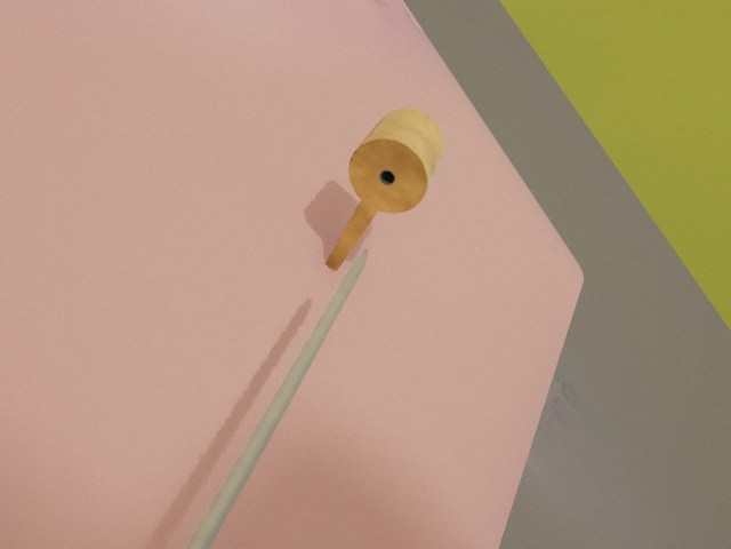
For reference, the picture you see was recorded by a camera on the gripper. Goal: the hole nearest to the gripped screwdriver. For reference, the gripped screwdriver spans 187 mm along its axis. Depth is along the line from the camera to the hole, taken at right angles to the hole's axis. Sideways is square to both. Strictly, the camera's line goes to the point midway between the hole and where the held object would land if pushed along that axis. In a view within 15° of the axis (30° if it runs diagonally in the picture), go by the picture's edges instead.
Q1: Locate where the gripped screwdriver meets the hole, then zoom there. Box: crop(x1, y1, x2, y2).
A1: crop(280, 90, 490, 300)
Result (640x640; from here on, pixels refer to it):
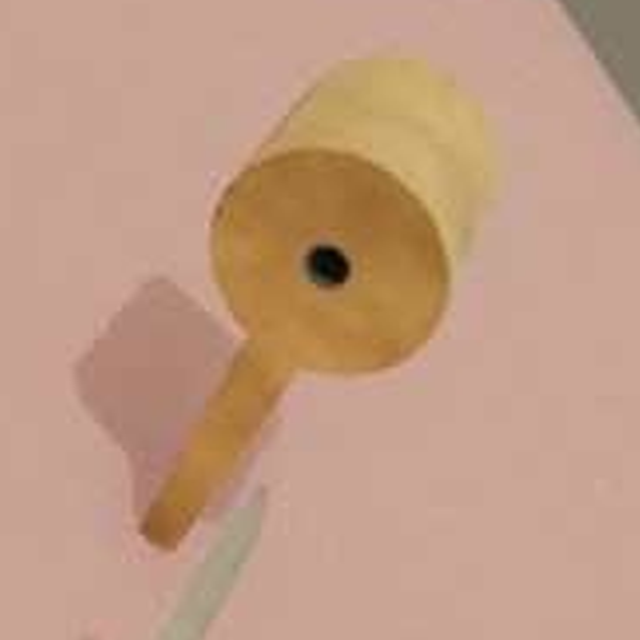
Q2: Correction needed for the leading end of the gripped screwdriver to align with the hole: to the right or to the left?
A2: left
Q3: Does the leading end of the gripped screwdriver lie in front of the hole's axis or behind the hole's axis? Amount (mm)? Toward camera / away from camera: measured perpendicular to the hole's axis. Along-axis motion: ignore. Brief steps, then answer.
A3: Leading end at (263, 490), hole at (327, 266)
Gap along the axis ≈ 32.0 mm
Pushed straight in, it lands at (343, 348)
Its miss has a component of 61.5 px away from the viewer
Scale that way ≈ 7.41 px/mm
Offset = 61.5 / 7.41 = 8.3 mm
Answer: behind, 8.3 mm
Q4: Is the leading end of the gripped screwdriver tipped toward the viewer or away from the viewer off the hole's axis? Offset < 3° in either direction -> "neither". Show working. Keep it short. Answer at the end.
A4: If it were straight, the gripped screwdriver would be seen about 37° from end-on
It's seen about 36° from end-on
Its back end leans 37 - 36 = 1° toward the viewer, so its leading end points away from the viewer
Answer: neither
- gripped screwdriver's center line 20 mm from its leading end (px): (202, 598)
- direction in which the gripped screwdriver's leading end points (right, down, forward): [0.29, -0.55, 0.78]
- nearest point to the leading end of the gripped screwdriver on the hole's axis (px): (241, 401)
